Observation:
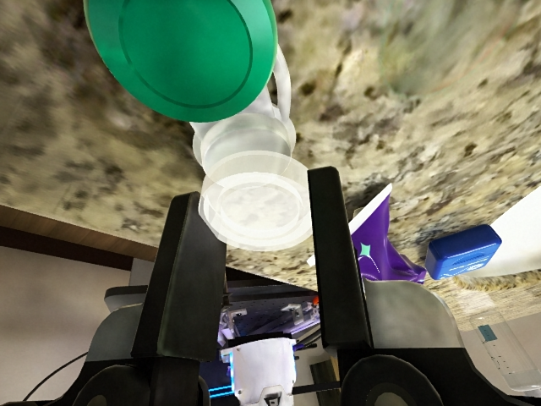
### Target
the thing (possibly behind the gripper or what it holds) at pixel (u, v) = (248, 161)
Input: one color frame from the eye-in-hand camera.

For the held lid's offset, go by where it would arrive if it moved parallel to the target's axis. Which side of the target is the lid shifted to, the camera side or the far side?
The far side, 2.3 mm.

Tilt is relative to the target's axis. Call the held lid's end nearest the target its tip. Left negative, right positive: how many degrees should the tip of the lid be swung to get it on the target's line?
-11°

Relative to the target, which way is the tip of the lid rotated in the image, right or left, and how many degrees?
Right, 11 degrees

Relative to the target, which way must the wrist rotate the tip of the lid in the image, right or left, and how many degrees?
Left, 11 degrees

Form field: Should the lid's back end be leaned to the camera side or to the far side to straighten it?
The back end should be leaned 6° to the far side.

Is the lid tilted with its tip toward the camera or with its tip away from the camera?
It's tilted 6° with its tip away from the camera.

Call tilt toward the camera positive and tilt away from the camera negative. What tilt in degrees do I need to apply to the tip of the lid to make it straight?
+6°

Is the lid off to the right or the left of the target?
It's off to the right.

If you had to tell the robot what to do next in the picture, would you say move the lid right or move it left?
I'd say move it left.
